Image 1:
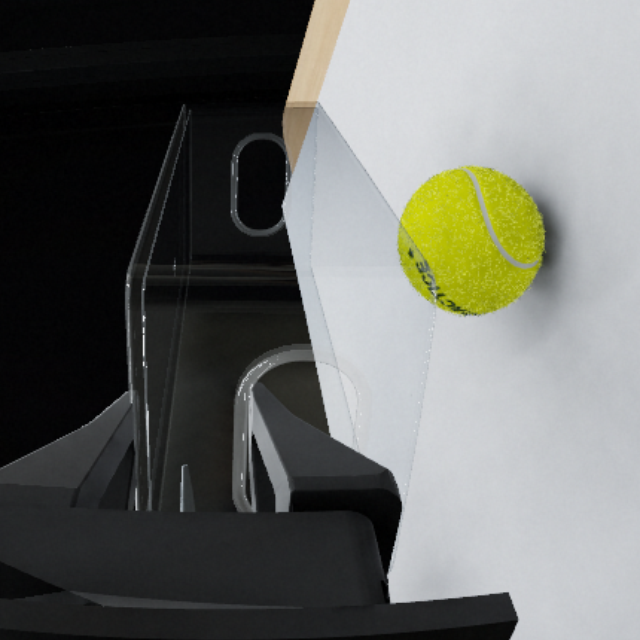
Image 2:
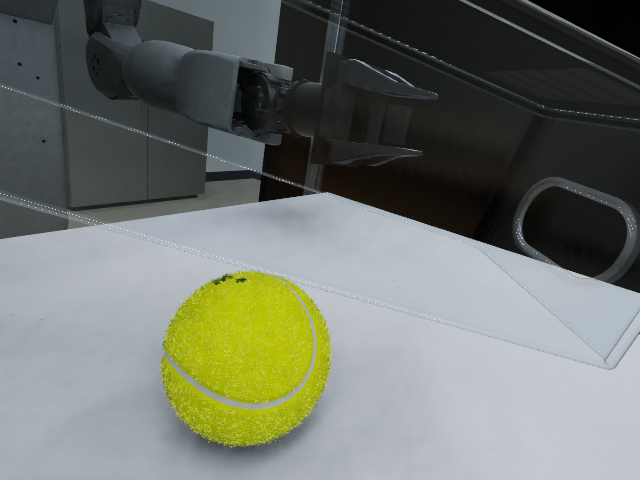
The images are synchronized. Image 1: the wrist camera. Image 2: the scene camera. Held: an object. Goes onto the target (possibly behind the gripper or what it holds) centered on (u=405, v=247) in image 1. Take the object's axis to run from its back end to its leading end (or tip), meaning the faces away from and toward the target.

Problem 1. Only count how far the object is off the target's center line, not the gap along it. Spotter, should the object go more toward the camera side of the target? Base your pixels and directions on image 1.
No

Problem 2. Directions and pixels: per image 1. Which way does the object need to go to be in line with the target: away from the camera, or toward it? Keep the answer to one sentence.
It needs to go away from the camera.

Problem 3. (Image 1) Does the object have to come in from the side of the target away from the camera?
No

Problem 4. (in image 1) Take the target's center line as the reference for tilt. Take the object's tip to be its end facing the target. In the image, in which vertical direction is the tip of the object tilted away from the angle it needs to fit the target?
Down

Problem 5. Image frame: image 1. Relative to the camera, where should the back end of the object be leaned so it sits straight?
Toward the camera

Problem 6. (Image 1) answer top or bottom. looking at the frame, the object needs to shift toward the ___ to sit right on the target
top
